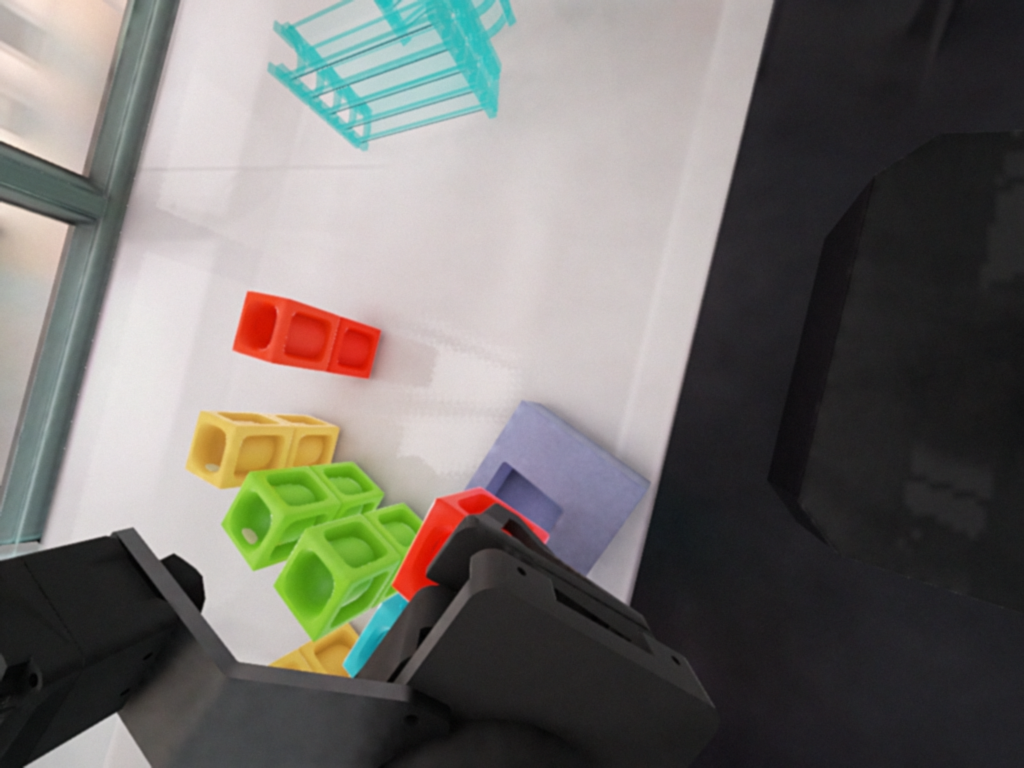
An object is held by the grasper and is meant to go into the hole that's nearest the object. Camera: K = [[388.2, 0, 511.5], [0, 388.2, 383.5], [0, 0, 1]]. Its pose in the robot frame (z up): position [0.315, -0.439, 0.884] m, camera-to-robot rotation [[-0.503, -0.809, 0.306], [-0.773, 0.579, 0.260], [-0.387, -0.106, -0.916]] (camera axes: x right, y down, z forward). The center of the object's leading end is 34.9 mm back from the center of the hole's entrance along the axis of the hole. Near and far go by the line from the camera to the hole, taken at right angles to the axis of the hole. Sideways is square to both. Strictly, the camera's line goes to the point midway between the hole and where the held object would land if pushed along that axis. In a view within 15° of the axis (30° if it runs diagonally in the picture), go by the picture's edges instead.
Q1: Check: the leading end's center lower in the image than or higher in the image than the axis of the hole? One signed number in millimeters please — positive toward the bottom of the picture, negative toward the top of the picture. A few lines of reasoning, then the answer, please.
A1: Leading end at [494, 546], hole at [512, 514]
Gap along the axis ≈ 34.9 mm
Pushed straight in, it lands at [519, 530]
Its miss has a component of 16.9 px toward the bottom of the picture
Scale that way ≈ 1.76 px/mm
Offset = 16.9 / 1.76 = 9.6 mm
Final answer: 9.6
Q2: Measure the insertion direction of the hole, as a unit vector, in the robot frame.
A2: [0.00, 0.00, -1.00]
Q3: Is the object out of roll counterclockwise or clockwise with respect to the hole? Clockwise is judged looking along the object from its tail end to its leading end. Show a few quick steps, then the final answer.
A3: Across its leading end, its midline runs from [461, 521] to [530, 573]
Matched to the hole, that would run from [463, 517] to [527, 577]
So it's rolled about 6° counterclockwise
Final answer: Counterclockwise
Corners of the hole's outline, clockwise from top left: [503, 460], [564, 509], [521, 572], [465, 519]
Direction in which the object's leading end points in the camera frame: [0.35, 0.13, 0.93]
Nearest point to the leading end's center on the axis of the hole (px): [486, 528]
